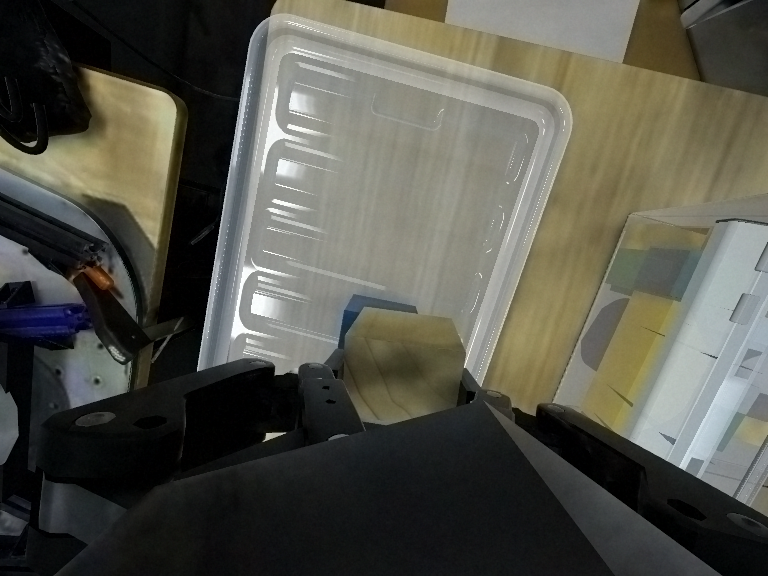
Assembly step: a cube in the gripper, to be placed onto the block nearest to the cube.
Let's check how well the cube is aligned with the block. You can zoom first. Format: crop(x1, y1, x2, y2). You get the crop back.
crop(250, 220, 510, 480)
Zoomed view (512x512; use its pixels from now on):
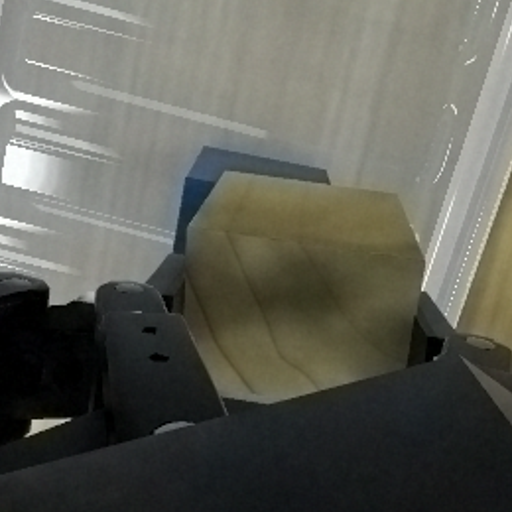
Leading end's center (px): (299, 265)
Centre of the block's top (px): (247, 263)
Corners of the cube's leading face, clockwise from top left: (224, 169), (398, 193), (371, 358), (207, 332)
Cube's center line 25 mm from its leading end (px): (295, 303)
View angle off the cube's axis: 22.4 degrees
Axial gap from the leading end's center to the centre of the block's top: 26.3 mm
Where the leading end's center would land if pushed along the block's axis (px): (297, 234)

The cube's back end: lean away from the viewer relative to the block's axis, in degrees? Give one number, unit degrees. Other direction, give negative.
-0.3

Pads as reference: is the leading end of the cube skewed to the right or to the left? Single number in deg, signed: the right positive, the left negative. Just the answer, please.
1.9

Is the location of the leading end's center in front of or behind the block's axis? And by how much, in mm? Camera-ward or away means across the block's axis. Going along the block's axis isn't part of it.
11.1 mm in front

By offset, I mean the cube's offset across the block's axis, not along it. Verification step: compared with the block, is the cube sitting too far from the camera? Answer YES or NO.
NO

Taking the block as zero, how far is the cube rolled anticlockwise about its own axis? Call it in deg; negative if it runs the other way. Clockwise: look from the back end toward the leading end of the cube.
4.4

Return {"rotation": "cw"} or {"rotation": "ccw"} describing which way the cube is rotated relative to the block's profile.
{"rotation": "ccw"}

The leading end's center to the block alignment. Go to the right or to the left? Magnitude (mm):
16.7 mm left

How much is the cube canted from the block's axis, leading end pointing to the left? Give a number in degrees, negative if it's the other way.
-4.0
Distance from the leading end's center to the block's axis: 20.1 mm
